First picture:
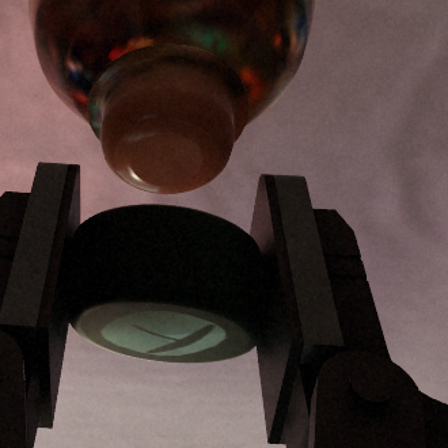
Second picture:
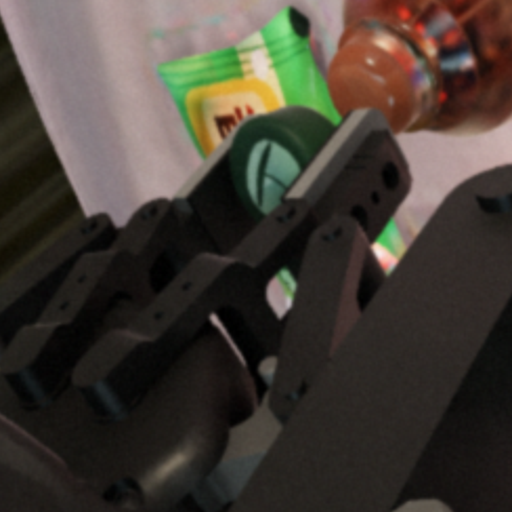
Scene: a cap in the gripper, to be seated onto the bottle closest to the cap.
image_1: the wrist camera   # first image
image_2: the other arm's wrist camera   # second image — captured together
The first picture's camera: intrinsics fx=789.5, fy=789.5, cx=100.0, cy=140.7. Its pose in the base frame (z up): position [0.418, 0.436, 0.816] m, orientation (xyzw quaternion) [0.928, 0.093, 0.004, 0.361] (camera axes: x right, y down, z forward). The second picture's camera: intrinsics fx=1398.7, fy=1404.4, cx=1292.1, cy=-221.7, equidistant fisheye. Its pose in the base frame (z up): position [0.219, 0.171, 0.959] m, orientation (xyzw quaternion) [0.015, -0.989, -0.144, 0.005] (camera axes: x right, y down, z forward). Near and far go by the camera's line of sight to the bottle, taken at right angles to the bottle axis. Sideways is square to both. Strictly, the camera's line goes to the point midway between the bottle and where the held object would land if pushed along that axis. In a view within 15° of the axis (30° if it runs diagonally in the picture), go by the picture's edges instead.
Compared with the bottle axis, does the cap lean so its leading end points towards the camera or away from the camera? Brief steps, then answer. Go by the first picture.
Leading end at (165, 243)
10 mm back along its center line: (163, 300)
If it were straight, that would be at (165, 292)
The difference has a component of 9.9 px away from the camera
At about 3.9 px/mm, that's 9.9 / 3.9 = 2.5 mm
Its tail end leans asin(2.5 / 10) = 14° that way, so its leading end points towards the camera
Answer: towards

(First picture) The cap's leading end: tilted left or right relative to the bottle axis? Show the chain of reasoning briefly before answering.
Leading end at (165, 243)
10 mm back along its center line: (163, 300)
If it were straight, that would be at (165, 292)
The difference has a component of 2.7 px left
At about 6.42 px/mm, that's 2.7 / 6.42 = 0.4 mm
Its tail end leans asin(0.4 / 10) = 2° that way, so its leading end points right
Answer: right

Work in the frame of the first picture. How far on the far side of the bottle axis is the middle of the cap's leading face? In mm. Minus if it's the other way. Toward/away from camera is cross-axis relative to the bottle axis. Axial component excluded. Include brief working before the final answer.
The first picture: leading end at (165, 243), bottle at (167, 160)
The second picture: leading end at (314, 164), bottle at (357, 102)
Let g be the gap along the axis, d the offset away from the first picture's camera, and s the offset to the right in the first picture
s ≈ -0.3 mm
In the first picture it looks 13.5 mm out along the axis: 0.69 g + 0.72 d = 13.5
In the second picture it looks 18.6 mm out along the axis: 0.74 g - 0.26 d + 0.62 s = 18.6
Solving: g = 23.9 mm, d = -4.2 mm
Answer: -4.2
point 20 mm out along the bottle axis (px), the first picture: (167, 241)
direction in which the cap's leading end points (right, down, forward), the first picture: [0.09, -0.84, 0.54]
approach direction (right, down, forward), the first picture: [0.06, -0.67, 0.74]
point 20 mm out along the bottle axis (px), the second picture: (315, 141)
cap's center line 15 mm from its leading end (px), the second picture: (276, 181)
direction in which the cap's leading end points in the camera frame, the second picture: [0.00, -0.03, 1.00]
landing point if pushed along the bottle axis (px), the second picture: (365, 116)
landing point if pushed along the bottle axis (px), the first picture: (165, 145)
